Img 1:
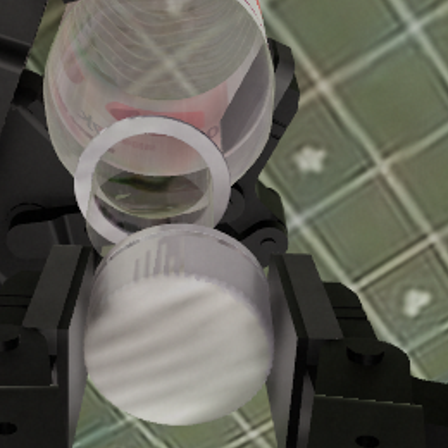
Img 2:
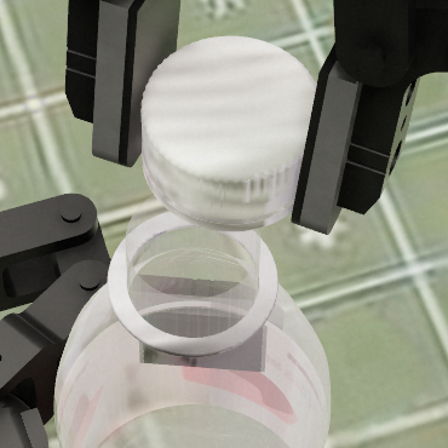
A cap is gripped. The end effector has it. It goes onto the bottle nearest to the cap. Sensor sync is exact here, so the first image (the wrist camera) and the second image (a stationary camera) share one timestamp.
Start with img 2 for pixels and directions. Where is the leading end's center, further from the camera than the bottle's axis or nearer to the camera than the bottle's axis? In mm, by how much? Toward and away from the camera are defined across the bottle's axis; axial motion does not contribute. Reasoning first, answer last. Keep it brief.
Img 2: leading end at (230, 158), bottle at (193, 279)
Img 1: leading end at (179, 300), bottle at (152, 188)
Let g be the gap along the axis, d the offset away from img 2's camera, and s the offset to the right in img 2
s ≈ 6.5 mm
In img 2 it looks 21.5 mm out along the axis: 0.52 g + 0.86 d - 0.01 s = 21.5
In img 1 it looks 19.1 mm out along the axis: 0.49 g - 0.81 d - 0.33 s = 19.1
Solving: g = 42.4 mm, d = -0.6 mm
Answer: Nearer, 0.6 mm
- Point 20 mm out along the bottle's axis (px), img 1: (148, 238)
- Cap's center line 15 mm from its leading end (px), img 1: (178, 353)
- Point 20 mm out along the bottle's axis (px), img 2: (193, 224)
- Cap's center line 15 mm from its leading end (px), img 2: (232, 107)
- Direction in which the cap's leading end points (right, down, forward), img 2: [-0.05, 0.52, 0.85]
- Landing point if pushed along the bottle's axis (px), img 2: (226, 282)
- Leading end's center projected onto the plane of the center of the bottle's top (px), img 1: (182, 181)

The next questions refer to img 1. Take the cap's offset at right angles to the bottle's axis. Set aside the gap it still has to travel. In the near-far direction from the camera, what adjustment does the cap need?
Move it farther from the camera.

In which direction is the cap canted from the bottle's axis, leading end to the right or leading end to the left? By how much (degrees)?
0°
